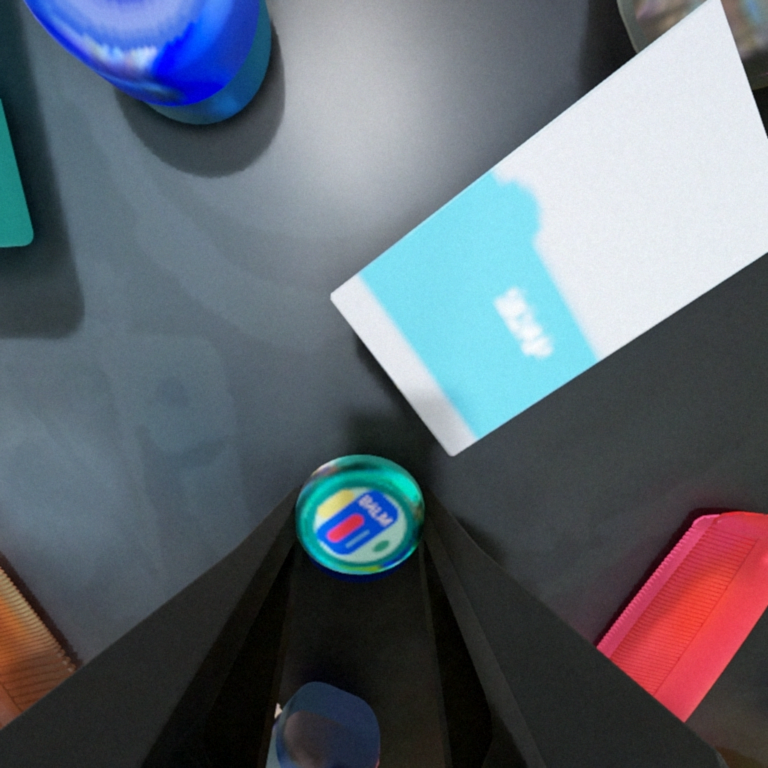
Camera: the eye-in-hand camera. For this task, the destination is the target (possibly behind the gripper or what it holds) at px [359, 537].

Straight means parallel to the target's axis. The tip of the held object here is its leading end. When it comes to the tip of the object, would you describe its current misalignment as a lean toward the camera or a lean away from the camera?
Toward

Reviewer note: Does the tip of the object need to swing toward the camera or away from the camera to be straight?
The tip needs to swing 2° away from the camera.

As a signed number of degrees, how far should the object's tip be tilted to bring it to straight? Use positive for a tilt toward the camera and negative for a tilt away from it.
-2°

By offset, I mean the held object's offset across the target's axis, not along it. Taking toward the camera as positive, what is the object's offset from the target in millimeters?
12.6 mm

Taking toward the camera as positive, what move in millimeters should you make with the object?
-12.6 mm

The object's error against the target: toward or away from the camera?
Toward
